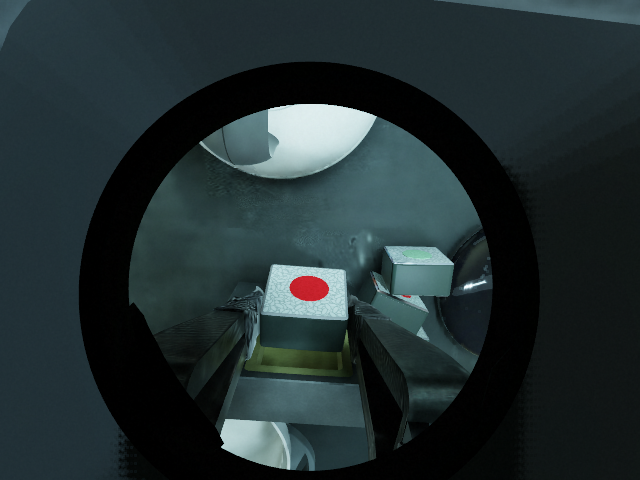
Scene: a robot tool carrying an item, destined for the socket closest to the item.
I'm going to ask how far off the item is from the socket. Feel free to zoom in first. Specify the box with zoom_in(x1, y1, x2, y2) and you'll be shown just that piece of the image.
zoom_in(210, 230, 370, 390)
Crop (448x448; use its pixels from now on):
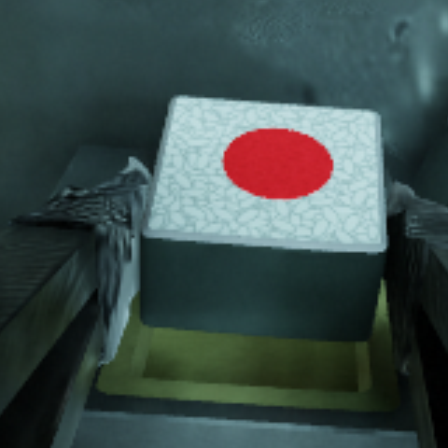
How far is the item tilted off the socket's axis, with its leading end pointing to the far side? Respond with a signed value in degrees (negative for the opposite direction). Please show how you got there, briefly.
If it were straight, the item would be seen about 60° from end-on
It's seen about 47° from end-on
Its tail end leans 60 - 47 = 13° to the near side, so its leading end points to the far side
Answer: 13
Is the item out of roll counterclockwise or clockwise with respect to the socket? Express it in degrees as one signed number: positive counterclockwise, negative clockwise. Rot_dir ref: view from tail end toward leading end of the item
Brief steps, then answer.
Across its leading end, its midline runs from [154, 251] to [369, 269]
Matched to the socket, that would run from [154, 251] to [369, 269]
So it's rolled about 0°
Answer: 0
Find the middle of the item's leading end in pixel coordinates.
[262, 260]
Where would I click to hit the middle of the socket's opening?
[257, 317]
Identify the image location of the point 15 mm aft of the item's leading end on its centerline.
[269, 194]
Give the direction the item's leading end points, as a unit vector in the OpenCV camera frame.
[-0.10, 0.87, 0.48]
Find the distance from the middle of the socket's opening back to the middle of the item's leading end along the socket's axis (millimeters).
12.7
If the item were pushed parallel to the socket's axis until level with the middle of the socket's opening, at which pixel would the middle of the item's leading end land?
[257, 323]
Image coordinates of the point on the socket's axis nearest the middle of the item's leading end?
[262, 255]
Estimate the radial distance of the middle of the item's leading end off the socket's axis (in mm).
1.7
